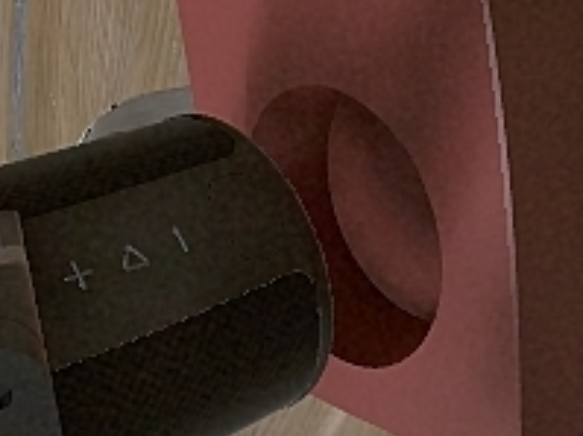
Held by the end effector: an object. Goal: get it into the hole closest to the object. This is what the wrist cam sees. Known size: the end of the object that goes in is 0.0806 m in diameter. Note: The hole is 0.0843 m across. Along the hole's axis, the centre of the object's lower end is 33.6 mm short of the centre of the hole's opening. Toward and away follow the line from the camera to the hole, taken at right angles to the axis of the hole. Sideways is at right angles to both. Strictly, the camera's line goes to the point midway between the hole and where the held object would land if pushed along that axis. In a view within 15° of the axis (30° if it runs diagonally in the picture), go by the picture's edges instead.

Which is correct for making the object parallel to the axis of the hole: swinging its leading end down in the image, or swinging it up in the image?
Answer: Down
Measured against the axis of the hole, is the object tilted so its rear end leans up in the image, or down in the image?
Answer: Down
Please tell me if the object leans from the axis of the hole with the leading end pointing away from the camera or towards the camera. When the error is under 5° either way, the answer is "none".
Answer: none
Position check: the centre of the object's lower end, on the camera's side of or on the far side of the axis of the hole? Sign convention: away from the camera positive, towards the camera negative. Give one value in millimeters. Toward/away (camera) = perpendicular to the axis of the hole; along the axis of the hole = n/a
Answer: -2
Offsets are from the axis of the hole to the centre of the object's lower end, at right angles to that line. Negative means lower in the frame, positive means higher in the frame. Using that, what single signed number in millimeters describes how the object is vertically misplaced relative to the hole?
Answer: +2 mm
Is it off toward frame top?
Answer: Yes
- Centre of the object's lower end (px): (233, 260)
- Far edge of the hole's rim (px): (259, 257)
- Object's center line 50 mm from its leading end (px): (59, 327)
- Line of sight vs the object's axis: 59°
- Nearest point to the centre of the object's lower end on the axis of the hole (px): (233, 267)
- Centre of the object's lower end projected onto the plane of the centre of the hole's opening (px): (332, 223)
